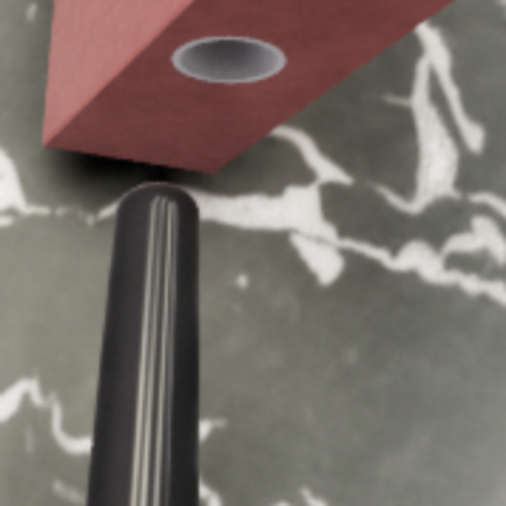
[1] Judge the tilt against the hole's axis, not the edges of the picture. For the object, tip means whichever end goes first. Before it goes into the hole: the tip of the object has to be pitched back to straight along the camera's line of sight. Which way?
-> Toward the lens
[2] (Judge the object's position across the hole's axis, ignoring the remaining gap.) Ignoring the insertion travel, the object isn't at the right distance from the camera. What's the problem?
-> It's too far from the camera.
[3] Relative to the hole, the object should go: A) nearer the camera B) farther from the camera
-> A
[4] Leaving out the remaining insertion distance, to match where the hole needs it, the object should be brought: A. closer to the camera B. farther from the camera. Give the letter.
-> A
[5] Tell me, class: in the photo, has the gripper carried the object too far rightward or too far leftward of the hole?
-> It has carried it too far leftward.
